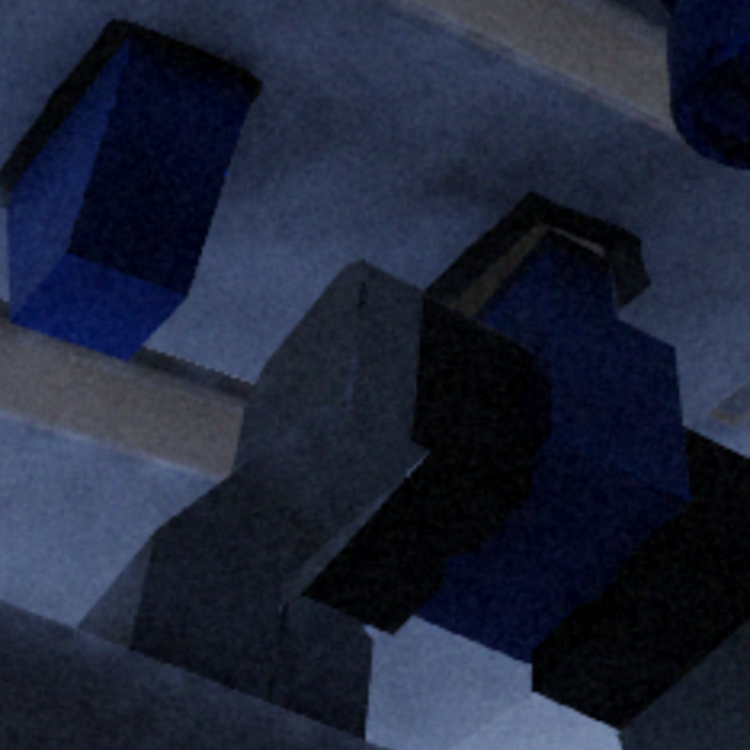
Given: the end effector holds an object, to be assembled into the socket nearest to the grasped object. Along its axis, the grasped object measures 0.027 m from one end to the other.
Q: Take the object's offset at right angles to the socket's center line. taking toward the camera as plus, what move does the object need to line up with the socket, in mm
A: -4 mm

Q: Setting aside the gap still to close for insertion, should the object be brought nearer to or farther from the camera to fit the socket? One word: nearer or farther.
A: farther

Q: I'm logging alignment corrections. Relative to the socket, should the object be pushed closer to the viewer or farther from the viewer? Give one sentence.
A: It should be pushed farther from the viewer.

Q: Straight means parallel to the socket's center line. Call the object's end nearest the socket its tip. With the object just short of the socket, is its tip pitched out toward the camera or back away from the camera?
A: Back away from the camera
